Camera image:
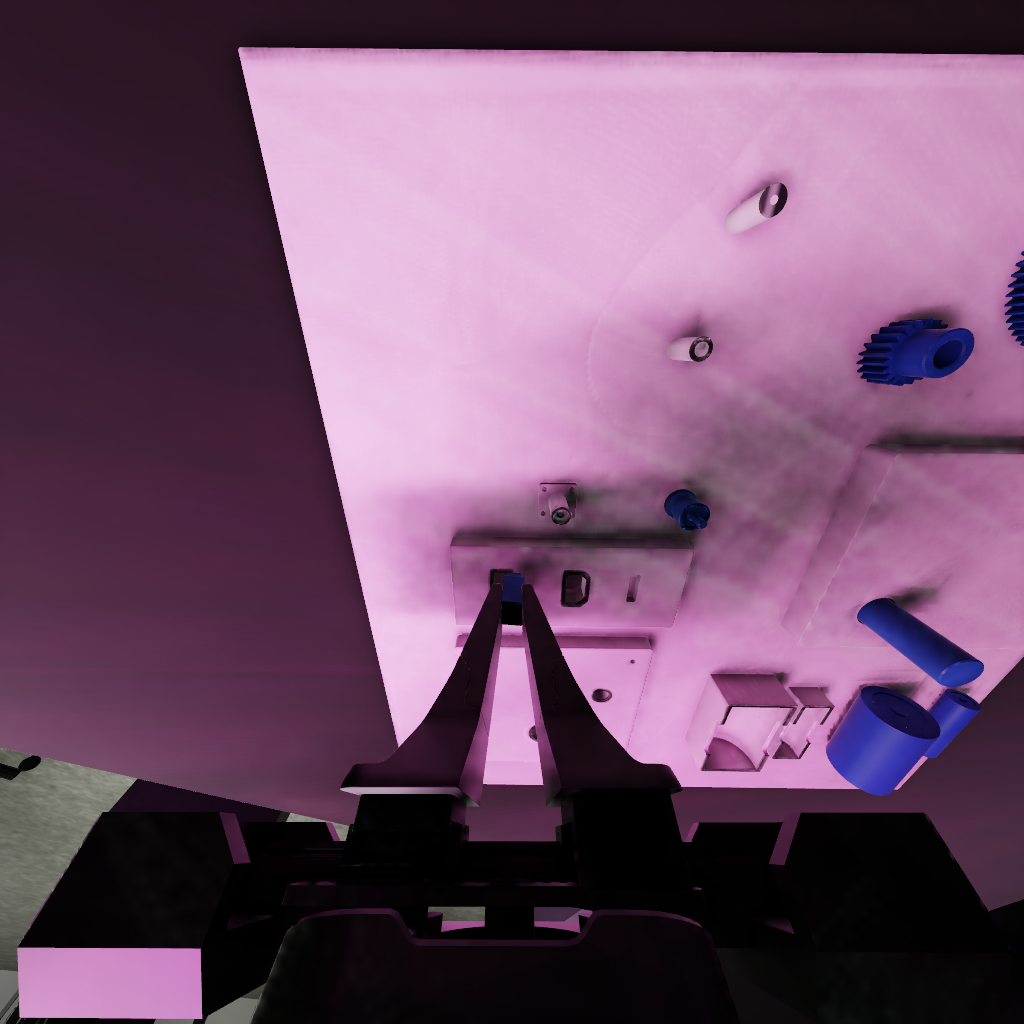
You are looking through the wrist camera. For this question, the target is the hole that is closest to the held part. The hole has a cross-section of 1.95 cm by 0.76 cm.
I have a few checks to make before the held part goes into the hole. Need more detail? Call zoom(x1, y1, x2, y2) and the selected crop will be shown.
zoom(450, 550, 580, 680)
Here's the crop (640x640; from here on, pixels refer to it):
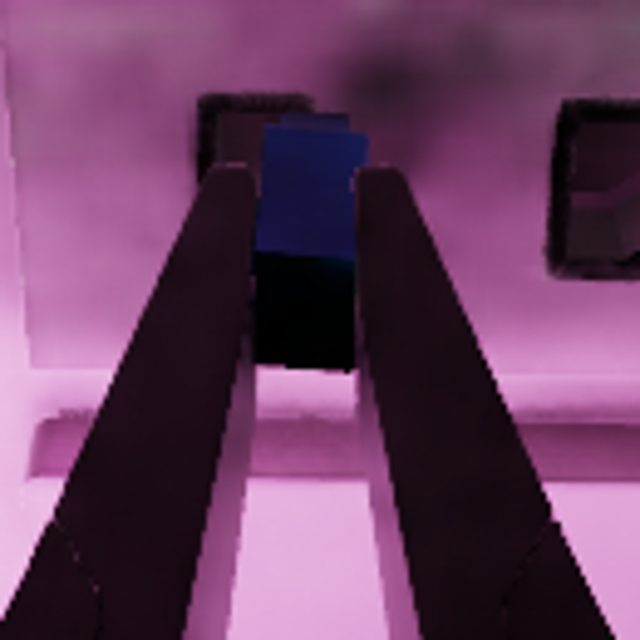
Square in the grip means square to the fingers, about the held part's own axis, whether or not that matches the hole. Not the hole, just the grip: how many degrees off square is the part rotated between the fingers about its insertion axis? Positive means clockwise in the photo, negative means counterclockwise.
5°
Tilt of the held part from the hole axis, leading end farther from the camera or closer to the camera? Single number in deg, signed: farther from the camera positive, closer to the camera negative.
20
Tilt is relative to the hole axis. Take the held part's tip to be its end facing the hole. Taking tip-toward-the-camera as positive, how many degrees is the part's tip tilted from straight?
-20 degrees
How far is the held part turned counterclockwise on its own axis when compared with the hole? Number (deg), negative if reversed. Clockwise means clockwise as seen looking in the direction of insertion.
-4
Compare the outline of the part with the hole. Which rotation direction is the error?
Clockwise
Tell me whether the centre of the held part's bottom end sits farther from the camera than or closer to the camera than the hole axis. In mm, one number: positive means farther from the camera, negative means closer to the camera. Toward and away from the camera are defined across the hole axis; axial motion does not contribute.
-4
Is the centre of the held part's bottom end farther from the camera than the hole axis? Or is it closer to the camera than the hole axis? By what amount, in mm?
4 mm closer
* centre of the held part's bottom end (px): [309, 203]
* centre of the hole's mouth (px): [254, 189]
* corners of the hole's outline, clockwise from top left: [215, 110], [292, 111], [291, 264], [218, 263]
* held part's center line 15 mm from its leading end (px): [306, 260]
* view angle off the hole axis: 39°
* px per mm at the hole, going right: 9.8
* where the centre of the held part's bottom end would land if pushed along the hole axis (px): [309, 159]
